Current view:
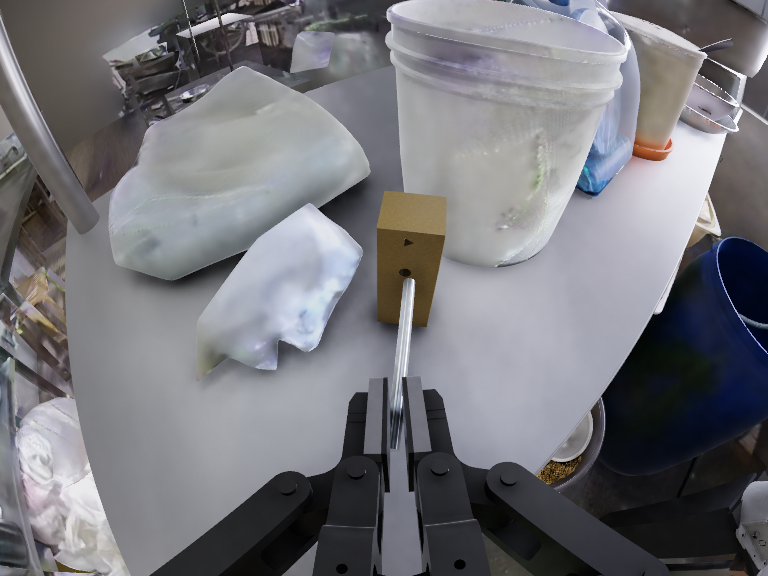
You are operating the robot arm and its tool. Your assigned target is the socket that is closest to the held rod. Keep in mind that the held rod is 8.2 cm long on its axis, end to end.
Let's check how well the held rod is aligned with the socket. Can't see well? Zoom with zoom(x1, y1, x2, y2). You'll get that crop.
zoom(380, 230, 480, 330)
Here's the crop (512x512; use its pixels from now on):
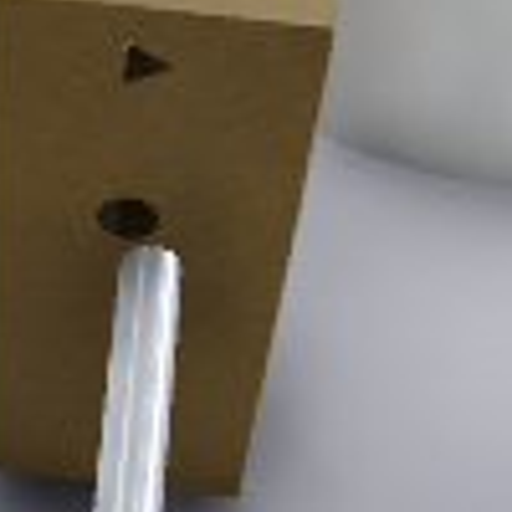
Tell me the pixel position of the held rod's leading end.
x=150, y=265
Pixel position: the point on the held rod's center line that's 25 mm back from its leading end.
x=129, y=486
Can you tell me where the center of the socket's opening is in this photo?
x=128, y=218
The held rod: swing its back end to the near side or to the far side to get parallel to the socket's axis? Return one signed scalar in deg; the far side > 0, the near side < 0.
0
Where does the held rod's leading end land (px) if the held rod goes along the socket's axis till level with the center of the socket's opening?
x=156, y=208
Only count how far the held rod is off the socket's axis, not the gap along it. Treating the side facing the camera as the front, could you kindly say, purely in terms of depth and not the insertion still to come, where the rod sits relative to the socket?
In front of it
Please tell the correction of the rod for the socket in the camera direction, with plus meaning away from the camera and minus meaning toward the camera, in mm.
+2.1 mm
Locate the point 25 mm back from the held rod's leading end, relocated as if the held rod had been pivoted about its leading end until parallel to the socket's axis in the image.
x=125, y=485
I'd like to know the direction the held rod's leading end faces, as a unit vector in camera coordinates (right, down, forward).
[0.11, -0.79, 0.60]
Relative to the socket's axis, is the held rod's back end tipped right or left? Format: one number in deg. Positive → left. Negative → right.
-1
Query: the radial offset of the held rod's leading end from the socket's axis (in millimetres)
3.4 mm
